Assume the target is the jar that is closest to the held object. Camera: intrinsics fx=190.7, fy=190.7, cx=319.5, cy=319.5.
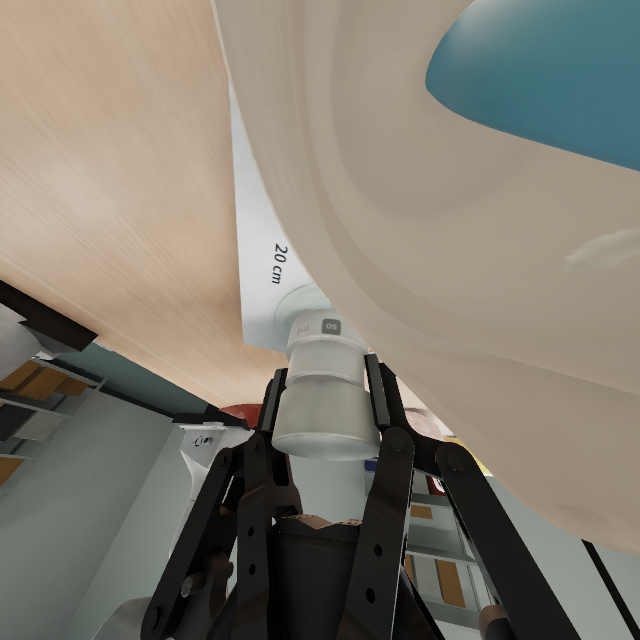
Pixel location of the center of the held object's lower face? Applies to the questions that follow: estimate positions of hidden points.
[327, 402]
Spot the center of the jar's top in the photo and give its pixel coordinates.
[324, 390]
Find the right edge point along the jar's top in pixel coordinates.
[364, 393]
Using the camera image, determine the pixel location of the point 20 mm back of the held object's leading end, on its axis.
[325, 443]
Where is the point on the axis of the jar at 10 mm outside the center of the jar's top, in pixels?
[323, 409]
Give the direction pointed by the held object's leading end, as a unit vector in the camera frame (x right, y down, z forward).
[0.06, -0.71, 0.71]
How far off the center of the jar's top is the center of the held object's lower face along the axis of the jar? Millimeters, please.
4.1 mm
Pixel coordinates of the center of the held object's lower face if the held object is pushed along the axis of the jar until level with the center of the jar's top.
[327, 395]
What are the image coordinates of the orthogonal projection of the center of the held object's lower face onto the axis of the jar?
[323, 397]
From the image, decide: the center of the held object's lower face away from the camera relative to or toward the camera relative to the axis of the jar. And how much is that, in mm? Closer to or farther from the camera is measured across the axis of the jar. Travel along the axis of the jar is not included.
Away, 8.1 mm
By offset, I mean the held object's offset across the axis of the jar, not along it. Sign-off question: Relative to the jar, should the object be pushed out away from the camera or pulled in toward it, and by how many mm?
In toward the camera, 8.1 mm
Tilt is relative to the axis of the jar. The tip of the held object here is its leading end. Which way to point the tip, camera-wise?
Toward the camera.
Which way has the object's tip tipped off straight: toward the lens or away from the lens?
Away from the lens, by 4°.
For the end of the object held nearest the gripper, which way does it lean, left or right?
right
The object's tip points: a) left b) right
a
